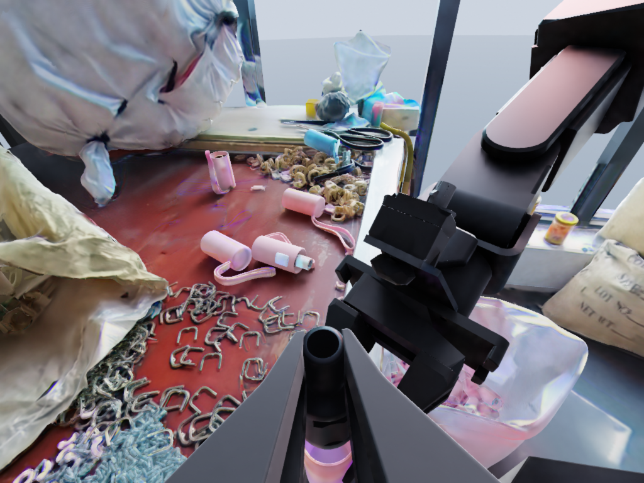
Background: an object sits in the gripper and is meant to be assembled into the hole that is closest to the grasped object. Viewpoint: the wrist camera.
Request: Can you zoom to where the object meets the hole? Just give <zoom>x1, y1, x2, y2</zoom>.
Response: <zoom>250, 283, 450, 483</zoom>
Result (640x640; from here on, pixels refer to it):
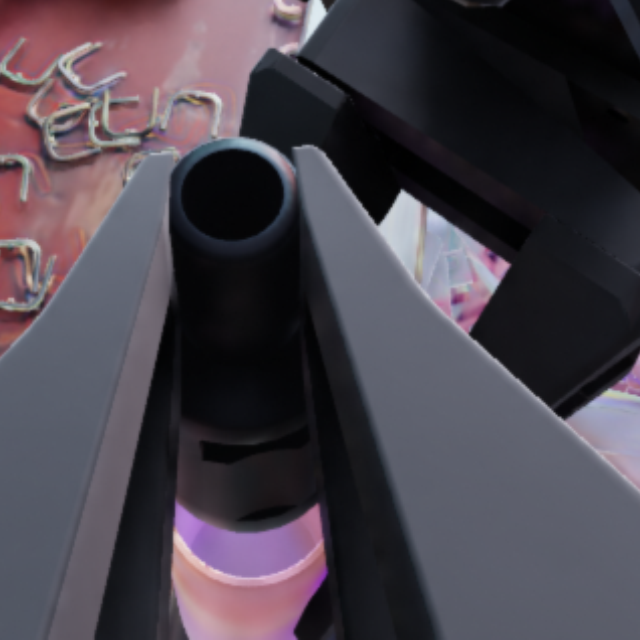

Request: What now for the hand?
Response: Move the object 3.9 mm farther from the camera. Then slide it straight in.

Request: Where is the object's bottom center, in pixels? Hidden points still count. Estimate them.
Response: (247, 417)

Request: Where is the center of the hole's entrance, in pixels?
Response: (250, 471)

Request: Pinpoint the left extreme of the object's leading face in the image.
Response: (146, 421)

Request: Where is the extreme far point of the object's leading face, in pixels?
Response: (244, 316)

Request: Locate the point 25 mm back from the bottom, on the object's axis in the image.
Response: (241, 326)

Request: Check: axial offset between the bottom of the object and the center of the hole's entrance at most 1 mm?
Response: no

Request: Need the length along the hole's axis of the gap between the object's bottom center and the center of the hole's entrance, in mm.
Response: 31.3

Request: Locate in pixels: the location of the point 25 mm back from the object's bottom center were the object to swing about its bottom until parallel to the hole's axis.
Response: (244, 330)

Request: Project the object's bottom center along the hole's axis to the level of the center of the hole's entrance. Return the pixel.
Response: (250, 499)
